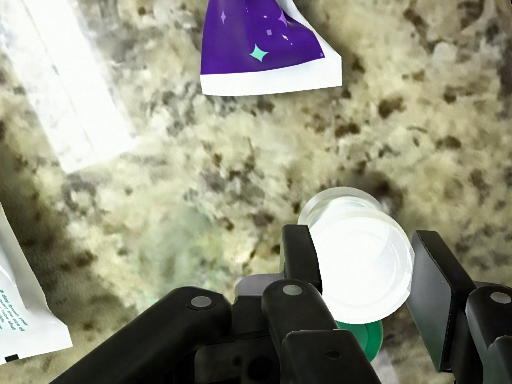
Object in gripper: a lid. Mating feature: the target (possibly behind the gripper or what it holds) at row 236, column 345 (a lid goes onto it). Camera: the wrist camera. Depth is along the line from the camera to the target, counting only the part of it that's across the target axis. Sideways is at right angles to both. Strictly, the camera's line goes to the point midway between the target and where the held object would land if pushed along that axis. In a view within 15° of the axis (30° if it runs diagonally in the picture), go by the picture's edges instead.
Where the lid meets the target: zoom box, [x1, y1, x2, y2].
[240, 140, 440, 340]
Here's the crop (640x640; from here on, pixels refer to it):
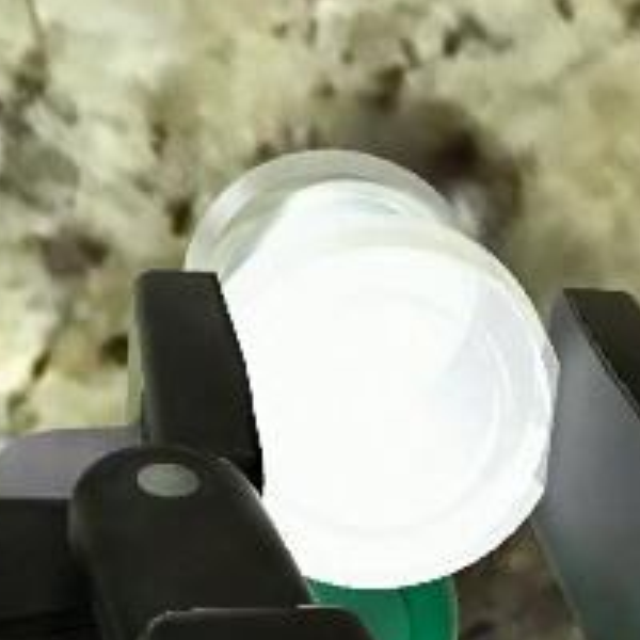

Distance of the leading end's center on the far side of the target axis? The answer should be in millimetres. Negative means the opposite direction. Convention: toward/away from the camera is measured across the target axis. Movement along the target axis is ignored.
-4.4

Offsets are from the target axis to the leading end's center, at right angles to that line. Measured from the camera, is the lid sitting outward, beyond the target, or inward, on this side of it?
Inward

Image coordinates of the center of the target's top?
(336, 307)

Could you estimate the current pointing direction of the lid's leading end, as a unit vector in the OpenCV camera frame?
[0.01, -0.28, 0.96]

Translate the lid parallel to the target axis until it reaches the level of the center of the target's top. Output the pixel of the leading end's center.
(323, 270)
